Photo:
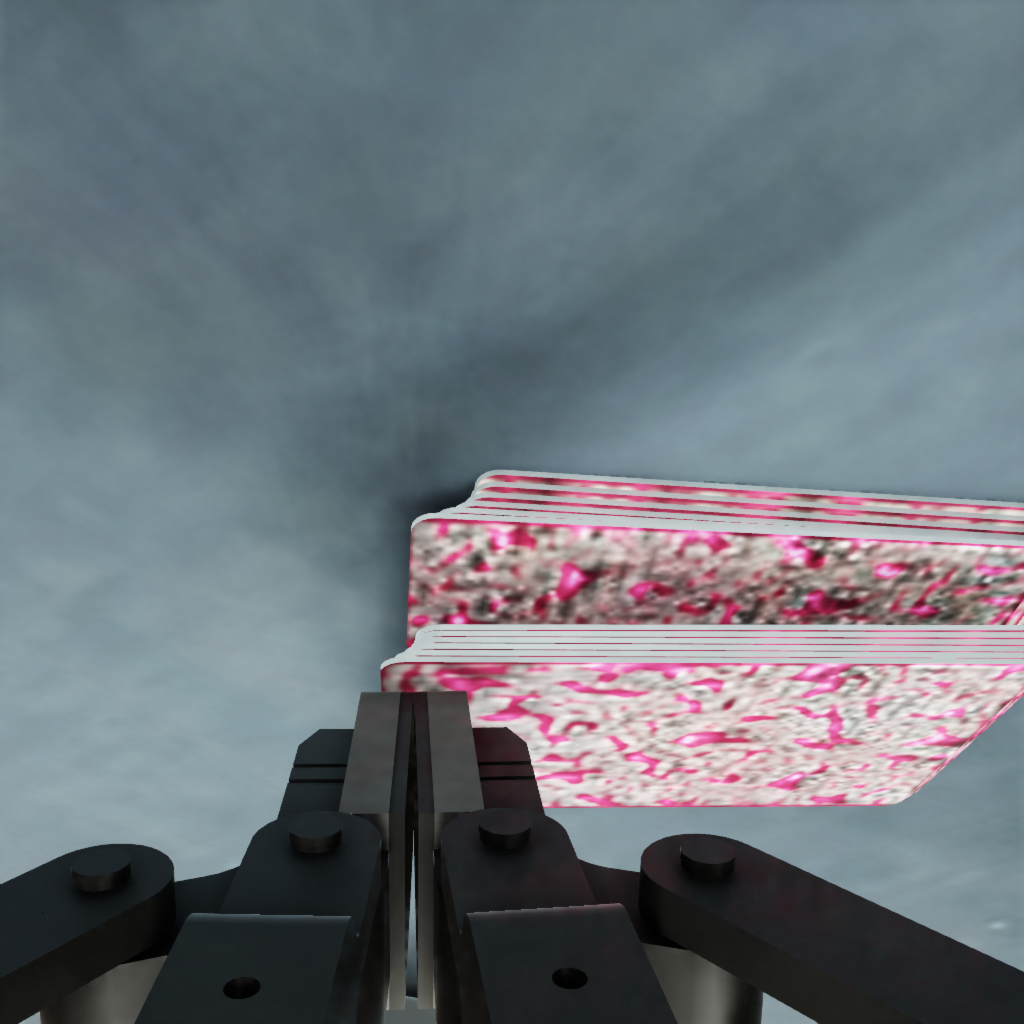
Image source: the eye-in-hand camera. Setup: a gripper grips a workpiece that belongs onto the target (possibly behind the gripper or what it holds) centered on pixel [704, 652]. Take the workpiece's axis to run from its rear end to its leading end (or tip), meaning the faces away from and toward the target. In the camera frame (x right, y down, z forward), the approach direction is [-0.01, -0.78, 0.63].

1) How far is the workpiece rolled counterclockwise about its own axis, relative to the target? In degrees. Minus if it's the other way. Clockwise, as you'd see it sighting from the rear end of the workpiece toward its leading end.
2
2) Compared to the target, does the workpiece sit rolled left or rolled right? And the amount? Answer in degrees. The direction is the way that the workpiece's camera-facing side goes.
Left, 2°
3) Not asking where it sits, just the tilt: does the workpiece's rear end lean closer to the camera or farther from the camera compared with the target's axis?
Farther
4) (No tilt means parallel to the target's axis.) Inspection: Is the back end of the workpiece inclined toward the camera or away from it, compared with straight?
The back end is inclined 7° away from the camera.
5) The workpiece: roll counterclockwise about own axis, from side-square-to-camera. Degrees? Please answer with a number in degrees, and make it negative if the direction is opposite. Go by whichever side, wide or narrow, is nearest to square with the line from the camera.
-14
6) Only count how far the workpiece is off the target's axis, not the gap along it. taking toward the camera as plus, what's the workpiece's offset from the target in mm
-4.9 mm
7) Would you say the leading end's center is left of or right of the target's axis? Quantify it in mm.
Left, 0.8 mm
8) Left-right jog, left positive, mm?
-0.8 mm
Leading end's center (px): (707, 712)
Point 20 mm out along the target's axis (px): (720, 773)
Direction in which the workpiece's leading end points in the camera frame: [-0.03, -0.85, 0.53]
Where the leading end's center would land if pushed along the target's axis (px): (701, 669)
